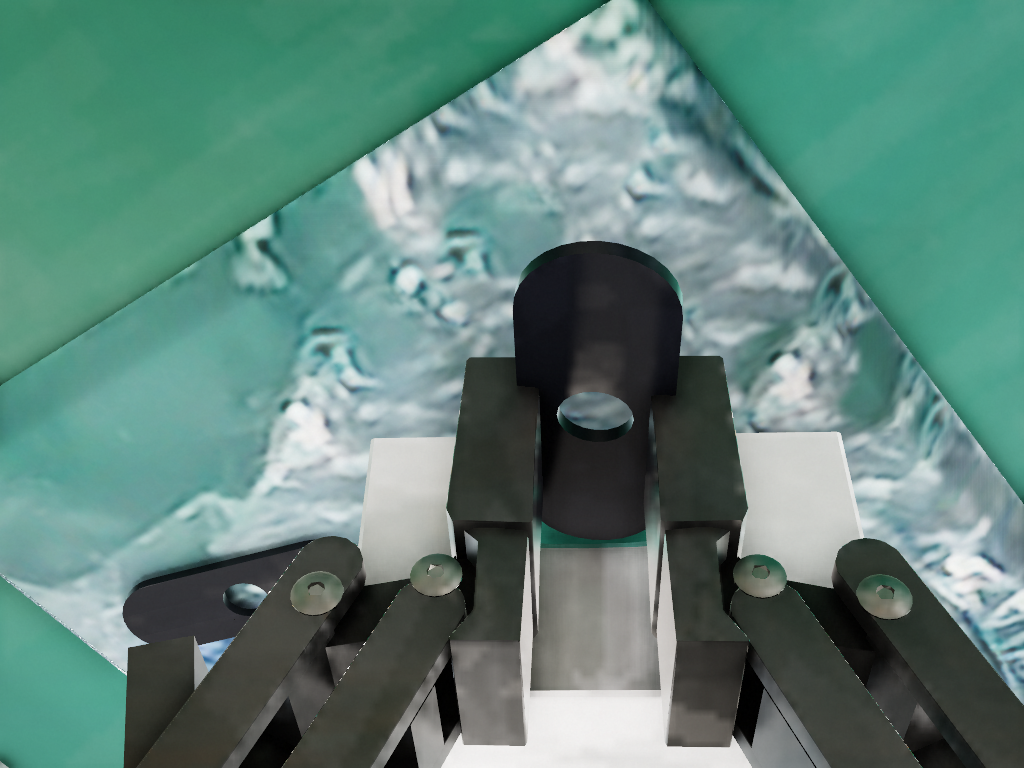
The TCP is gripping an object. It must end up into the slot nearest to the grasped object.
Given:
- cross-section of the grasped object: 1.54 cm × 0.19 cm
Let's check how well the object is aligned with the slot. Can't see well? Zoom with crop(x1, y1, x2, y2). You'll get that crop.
crop(380, 170, 870, 660)
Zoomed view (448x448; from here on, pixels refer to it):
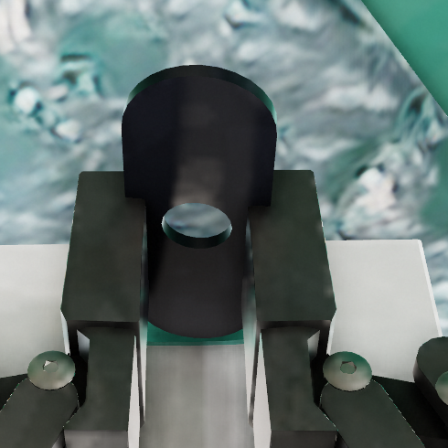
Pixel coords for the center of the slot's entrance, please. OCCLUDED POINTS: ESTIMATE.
(189, 324)
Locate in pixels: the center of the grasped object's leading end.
(195, 332)
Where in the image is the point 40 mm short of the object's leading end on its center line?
(199, 90)
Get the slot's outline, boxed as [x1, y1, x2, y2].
[113, 307, 265, 341]
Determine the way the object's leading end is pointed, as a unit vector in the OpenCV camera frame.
[0.04, 0.67, 0.74]
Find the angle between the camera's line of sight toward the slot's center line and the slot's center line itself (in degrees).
36°
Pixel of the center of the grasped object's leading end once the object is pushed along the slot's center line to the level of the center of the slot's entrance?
(195, 337)
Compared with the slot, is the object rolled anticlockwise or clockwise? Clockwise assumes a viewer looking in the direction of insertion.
clockwise
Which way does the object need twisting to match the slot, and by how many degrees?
Counterclockwise, 6°
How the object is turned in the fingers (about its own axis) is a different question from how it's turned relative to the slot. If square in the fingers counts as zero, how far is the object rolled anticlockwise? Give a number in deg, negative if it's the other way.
-5
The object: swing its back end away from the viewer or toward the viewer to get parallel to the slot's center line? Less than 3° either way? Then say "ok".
ok
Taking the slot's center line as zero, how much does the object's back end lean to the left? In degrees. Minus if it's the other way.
0
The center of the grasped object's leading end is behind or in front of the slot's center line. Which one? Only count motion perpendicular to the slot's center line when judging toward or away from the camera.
in front
